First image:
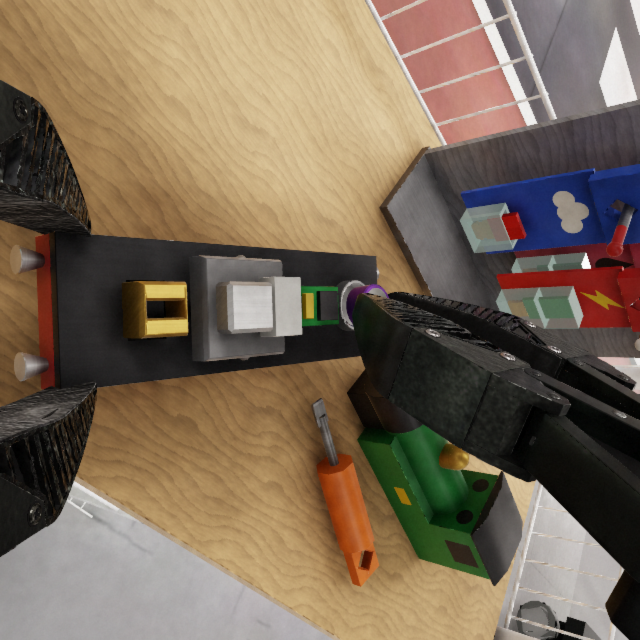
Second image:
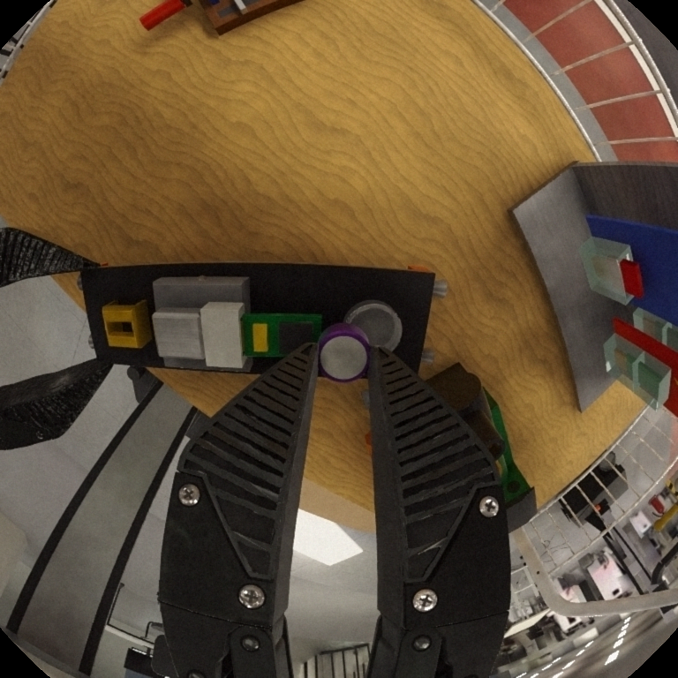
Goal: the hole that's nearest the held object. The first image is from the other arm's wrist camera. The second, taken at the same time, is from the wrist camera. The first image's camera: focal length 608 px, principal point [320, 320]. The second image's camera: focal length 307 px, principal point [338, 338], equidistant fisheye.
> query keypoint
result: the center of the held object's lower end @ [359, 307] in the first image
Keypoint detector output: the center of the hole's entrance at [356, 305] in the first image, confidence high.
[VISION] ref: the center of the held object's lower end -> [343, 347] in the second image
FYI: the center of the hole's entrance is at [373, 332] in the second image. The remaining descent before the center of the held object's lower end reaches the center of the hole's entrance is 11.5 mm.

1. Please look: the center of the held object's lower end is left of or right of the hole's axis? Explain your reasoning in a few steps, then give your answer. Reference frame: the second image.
Leading end at [343, 347], hole at [373, 332]
Gap along the axis ≈ 11.5 mm
Pushed straight in, it lands at [341, 334]
Its miss has a component of 31.1 px left
Scale that way ≈ 2.63 px/mm
Offset = 31.1 / 2.63 = 11.8 mm
Answer: Left

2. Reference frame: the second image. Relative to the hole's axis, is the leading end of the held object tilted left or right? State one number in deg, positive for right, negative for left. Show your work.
Leading end at [343, 347]
10 mm back along its center line: [343, 358]
If it were straight, that would be at [345, 360]
The difference has a component of 1.1 px left
At about 3.16 px/mm, that's 1.1 / 3.16 = 0.3 mm
Its rear end leans asin(0.3 / 10) = 2° that way, so its leading end points right
Answer: +2

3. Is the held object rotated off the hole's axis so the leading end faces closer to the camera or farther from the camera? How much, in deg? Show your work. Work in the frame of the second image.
If it were straight, the held object would be seen about 25° from end-on
It's seen about 20° from end-on
Its rear end leans 25 - 20 = 5° closer to the camera, so its leading end points farther from the camera
Answer: Farther, 5°
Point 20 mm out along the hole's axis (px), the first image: [392, 303]
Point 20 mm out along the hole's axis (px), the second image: [382, 356]
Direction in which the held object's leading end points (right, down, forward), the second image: [0.01, -0.31, 0.95]
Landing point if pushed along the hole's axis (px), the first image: [339, 308]
